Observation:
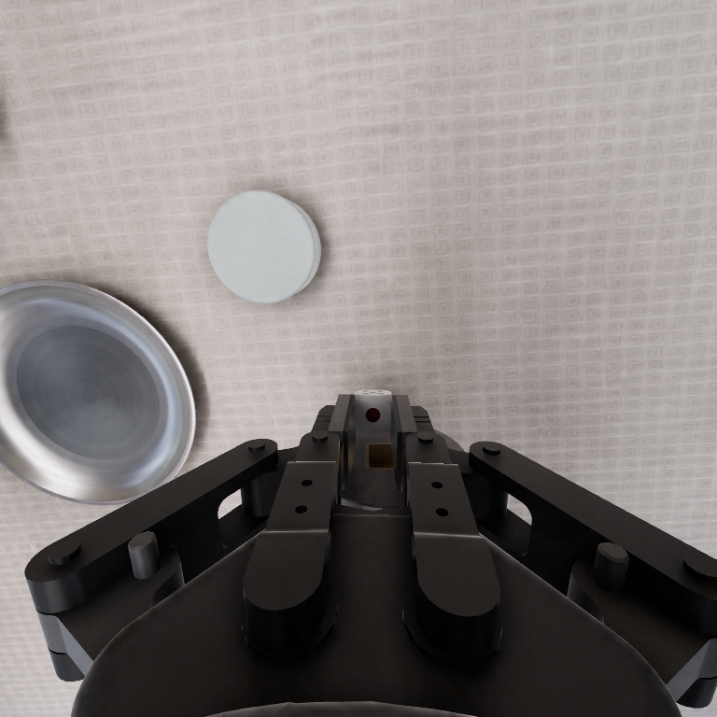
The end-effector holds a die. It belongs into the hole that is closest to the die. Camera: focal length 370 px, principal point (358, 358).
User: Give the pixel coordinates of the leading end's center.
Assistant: (373, 429)

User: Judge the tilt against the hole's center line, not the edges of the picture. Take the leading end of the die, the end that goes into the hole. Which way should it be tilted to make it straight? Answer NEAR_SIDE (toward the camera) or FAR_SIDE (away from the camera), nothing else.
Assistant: FAR_SIDE

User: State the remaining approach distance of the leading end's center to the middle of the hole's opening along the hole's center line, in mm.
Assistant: 8.1 mm

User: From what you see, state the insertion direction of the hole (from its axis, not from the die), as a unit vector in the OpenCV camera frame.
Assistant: [0.02, 0.96, 0.29]

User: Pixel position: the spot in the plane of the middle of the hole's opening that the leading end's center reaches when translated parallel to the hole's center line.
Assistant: (373, 445)

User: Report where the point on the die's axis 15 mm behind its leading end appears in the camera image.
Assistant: (373, 395)

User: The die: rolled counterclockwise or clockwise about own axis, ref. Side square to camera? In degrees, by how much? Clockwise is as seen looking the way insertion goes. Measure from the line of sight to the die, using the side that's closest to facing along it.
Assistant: Clockwise, 1°

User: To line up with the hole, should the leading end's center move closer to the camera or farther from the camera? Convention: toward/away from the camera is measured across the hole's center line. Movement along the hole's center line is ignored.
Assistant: Closer

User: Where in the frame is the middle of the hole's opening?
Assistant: (389, 455)
